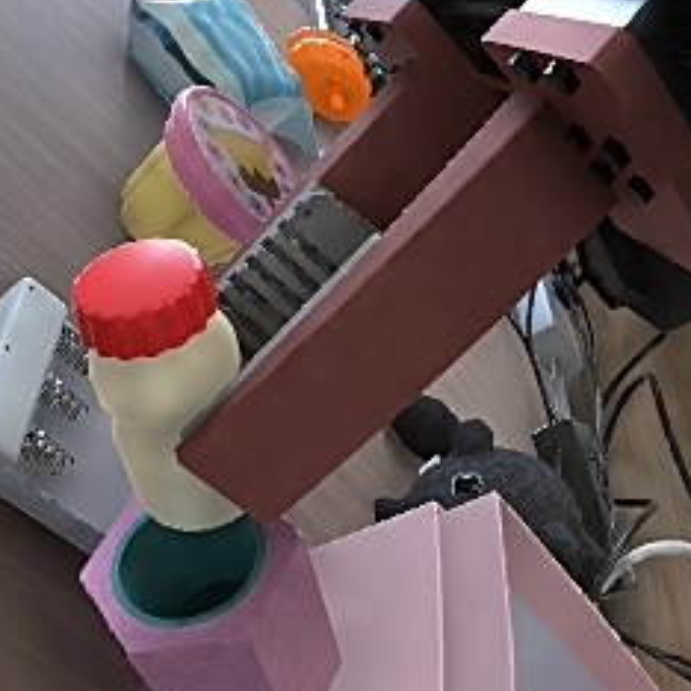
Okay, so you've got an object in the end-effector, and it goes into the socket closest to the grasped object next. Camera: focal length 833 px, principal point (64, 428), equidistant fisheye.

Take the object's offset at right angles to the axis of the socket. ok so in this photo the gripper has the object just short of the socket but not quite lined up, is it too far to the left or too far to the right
too far to the right
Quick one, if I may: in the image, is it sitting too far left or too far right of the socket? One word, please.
right
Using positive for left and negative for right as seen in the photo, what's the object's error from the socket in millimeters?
-8.2 mm
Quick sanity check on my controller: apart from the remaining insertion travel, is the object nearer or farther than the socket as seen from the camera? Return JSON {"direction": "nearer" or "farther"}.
{"direction": "farther"}
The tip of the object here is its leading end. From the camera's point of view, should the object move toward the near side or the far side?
Toward the near side.
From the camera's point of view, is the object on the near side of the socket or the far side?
The far side.
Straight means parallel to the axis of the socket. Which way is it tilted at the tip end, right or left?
left
